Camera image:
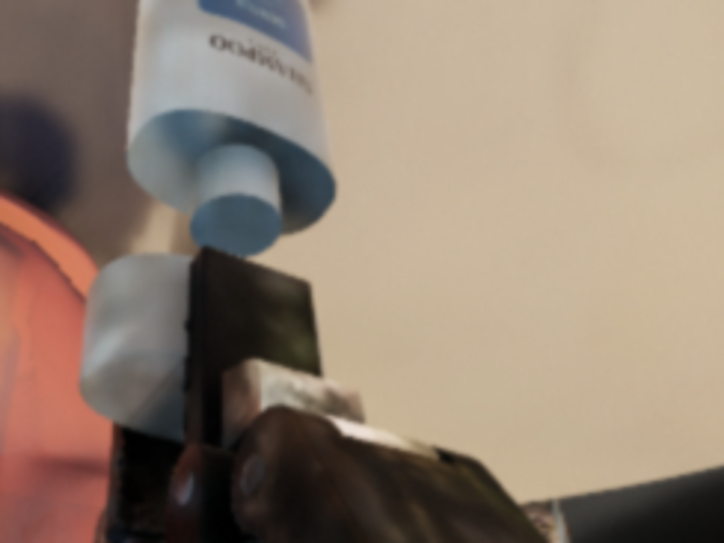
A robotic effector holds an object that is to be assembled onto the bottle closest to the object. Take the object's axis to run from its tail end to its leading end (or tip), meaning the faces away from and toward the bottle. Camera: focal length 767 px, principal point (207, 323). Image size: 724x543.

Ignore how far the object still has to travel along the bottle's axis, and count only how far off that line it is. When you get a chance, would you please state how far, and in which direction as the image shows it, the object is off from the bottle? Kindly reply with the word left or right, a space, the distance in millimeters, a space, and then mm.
left 6 mm
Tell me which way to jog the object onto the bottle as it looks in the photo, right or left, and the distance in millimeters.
Right, 6 millimeters
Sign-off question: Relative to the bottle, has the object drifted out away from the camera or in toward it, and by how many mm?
Out away from the camera, 6 mm
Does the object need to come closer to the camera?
Yes.
